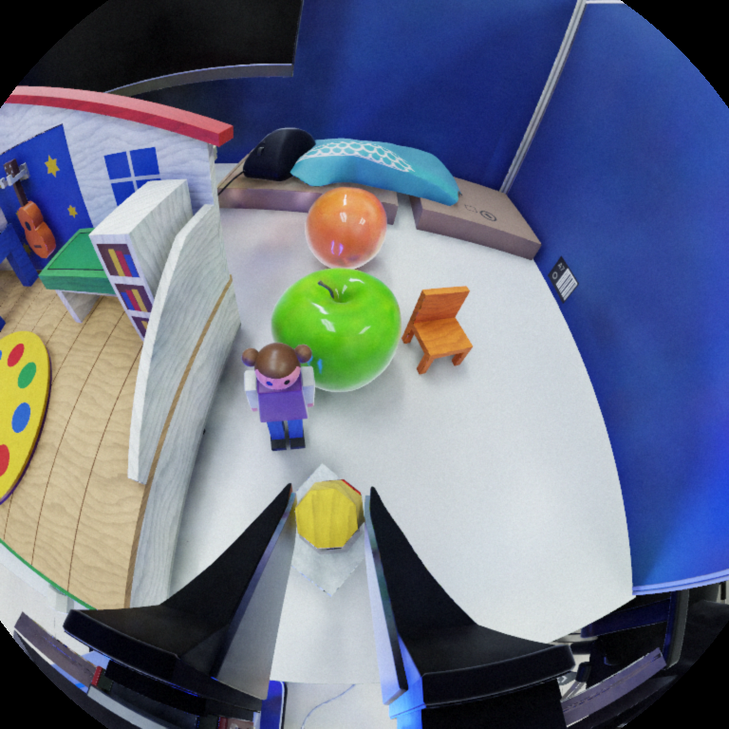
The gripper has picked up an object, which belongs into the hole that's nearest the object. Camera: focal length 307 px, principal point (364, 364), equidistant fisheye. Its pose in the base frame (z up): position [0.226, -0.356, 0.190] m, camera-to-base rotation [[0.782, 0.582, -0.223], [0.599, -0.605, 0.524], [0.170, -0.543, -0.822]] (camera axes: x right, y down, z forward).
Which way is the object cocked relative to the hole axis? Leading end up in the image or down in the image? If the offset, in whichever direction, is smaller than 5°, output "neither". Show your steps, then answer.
Leading end at (336, 505)
30 mm back along its center line: (328, 515)
If it were straight, that would be at (344, 494)
The difference has a component of 22.2 px down in the image
At about 3.03 px/mm, that's 22.2 / 3.03 = 7.3 mm
Its rear end leans asin(7.3 / 30) = 14° that way, so its leading end points up in the image
=> Up
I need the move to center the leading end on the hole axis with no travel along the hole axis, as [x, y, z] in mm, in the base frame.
[3.1, -5.7, 0.0]
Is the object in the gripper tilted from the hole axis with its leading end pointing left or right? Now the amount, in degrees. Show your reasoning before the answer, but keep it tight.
Leading end at (336, 505)
30 mm back along its center line: (328, 515)
If it were straight, that would be at (344, 494)
The difference has a component of 14.6 px left
At about 3.15 px/mm, that's 14.6 / 3.15 = 4.6 mm
Its rear end leans asin(4.6 / 30) = 9° that way, so its leading end points right
=> Right, 9°
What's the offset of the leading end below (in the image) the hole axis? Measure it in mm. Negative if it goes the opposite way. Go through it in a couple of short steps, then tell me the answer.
Leading end at (336, 505), hole at (330, 523)
Gap along the axis ≈ 20.6 mm
Pushed straight in, it lands at (332, 510)
Its miss has a component of 13.0 px up in the image
Scale that way ≈ 2.04 px/mm
Offset = 13.0 / 2.04 = 6.4 mm
=> -6.4
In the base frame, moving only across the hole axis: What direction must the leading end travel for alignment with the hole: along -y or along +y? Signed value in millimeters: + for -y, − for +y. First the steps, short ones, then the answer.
Move right ≈ -1.0 mm, along [0.79, 0.61, 0.00]
Move down in the image ≈ 6.4 mm, along [0.61, -0.79, 0.00]
y: -1.0 × 0.61 + 6.4 × -0.79 = -5.7 mm
=> 5.7
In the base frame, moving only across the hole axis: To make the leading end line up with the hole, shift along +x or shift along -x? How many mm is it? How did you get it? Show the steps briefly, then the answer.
Move right ≈ -1.0 mm, along [0.79, 0.61, 0.00]
Move down in the image ≈ 6.4 mm, along [0.61, -0.79, 0.00]
x: -1.0 × 0.79 + 6.4 × 0.61 = 3.1 mm
=> +x, 3.1 mm
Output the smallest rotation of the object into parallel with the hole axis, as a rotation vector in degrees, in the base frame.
[-17, -1, 0]
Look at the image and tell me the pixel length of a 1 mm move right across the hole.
2.1
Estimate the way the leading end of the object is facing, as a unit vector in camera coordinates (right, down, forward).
[-0.01, 0.33, 0.94]
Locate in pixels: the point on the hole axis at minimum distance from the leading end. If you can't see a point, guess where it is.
(333, 519)
